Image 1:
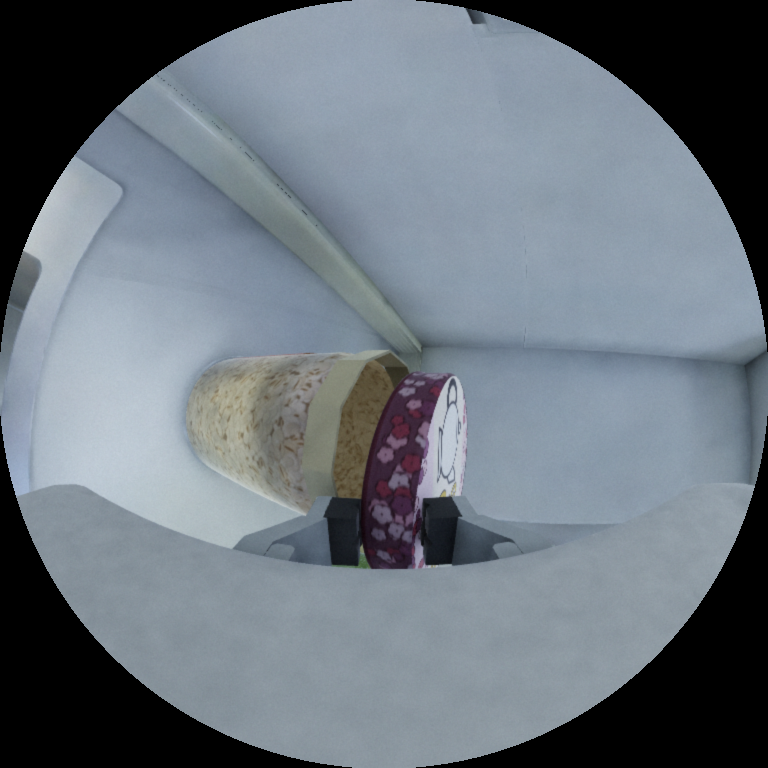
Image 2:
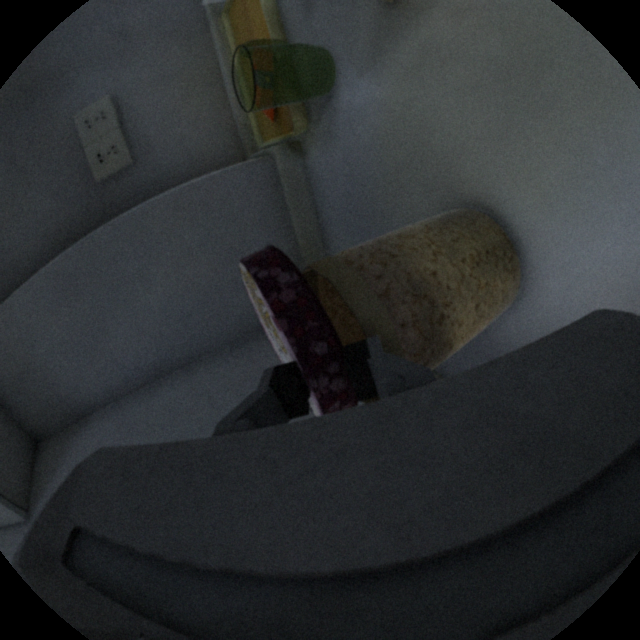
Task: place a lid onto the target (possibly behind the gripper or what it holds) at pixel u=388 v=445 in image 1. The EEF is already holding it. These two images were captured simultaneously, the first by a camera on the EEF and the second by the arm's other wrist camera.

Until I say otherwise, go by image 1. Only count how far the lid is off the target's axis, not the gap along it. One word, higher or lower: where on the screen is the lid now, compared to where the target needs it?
lower

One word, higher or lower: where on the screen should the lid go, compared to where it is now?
higher

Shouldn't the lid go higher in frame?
Yes

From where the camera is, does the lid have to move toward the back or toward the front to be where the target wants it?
front

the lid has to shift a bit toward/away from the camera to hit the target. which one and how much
toward, 4.7 mm

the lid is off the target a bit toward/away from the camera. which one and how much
away, 4.7 mm
